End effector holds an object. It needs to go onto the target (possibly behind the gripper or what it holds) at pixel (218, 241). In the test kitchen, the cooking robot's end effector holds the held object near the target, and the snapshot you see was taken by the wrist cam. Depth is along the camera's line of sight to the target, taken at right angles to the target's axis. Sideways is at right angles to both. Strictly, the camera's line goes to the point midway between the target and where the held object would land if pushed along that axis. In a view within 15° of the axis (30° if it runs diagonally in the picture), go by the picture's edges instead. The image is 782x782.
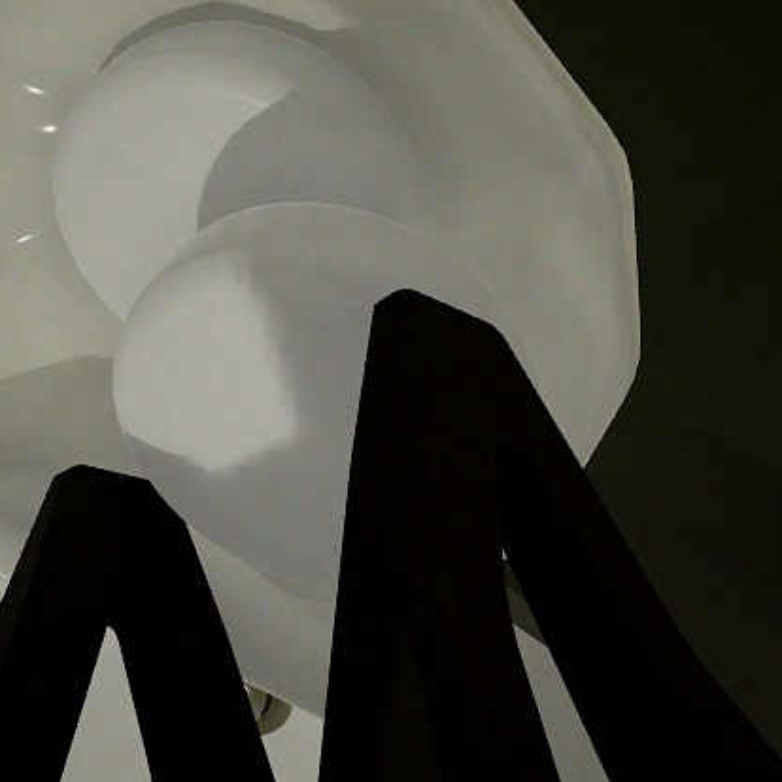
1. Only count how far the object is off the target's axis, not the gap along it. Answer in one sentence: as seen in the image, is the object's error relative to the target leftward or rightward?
Its error is rightward.
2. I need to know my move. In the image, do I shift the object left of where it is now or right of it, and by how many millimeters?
Left of it, 19 mm
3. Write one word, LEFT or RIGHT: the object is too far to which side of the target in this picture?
RIGHT
